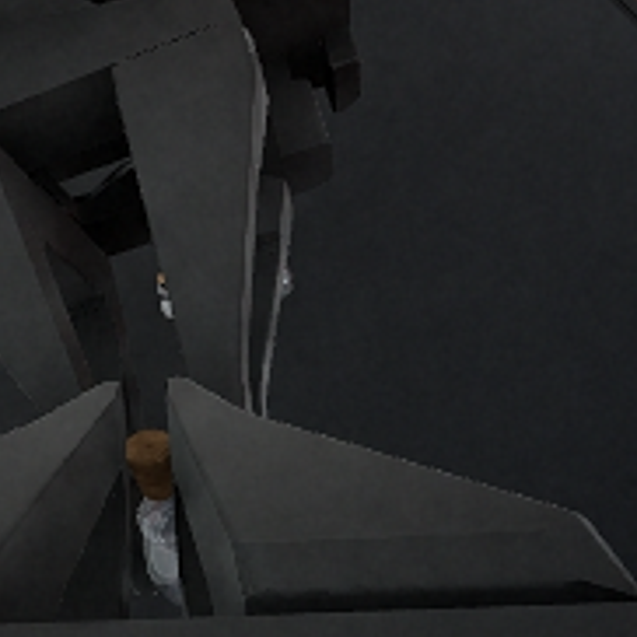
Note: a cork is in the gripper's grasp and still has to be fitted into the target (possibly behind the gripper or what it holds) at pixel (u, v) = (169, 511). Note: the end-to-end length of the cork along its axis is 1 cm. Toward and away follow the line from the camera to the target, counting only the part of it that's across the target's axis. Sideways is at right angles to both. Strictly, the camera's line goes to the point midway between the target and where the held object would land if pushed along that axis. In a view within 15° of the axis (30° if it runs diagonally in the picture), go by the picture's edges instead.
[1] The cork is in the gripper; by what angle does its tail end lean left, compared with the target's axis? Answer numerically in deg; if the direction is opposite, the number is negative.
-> -11
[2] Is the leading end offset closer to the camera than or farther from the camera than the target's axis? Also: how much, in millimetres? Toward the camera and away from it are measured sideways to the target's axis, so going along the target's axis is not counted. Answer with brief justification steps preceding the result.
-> Leading end at x=161, y=491, target at x=169, y=511
Gap along the axis ≈ 1.1 mm
Pushed straight in, it lands at x=164, y=494
Its miss has a component of 16.5 px farther from the camera
Scale that way ≈ 5.63 px/mm
Offset = 16.5 / 5.63 = 2.9 mm
=> 2.9 mm farther
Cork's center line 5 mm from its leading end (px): x=154, y=468
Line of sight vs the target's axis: 32 deg
